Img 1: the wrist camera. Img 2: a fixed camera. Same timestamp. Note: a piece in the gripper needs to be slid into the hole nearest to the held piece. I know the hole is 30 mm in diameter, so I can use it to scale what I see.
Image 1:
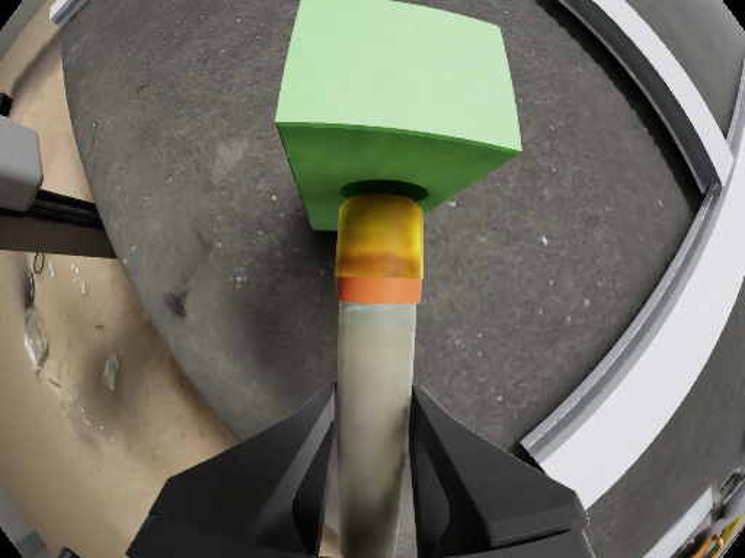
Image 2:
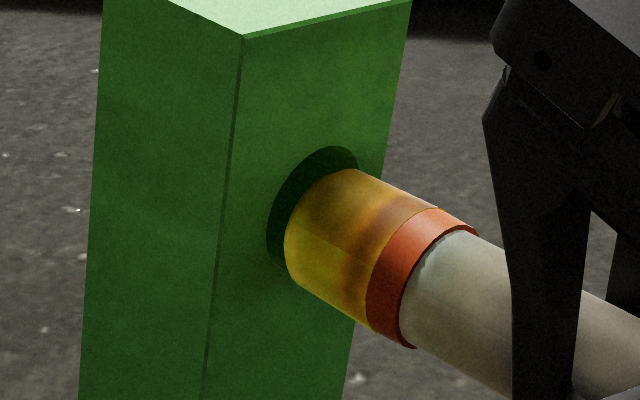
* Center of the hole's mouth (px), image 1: (384, 193)
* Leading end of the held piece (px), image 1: (381, 203)
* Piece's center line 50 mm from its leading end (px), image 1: (376, 350)
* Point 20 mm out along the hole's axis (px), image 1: (382, 252)
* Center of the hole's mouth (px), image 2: (314, 209)
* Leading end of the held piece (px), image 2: (321, 223)
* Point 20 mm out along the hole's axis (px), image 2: (383, 247)
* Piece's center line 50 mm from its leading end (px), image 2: (507, 324)
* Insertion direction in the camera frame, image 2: [-0.73, -0.40, 0.55]
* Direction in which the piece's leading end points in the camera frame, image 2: [-0.73, -0.39, 0.56]
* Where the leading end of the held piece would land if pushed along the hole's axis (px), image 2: (311, 217)
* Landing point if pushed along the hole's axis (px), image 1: (381, 195)
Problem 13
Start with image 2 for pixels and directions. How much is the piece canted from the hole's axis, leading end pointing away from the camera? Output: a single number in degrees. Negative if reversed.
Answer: 0.6
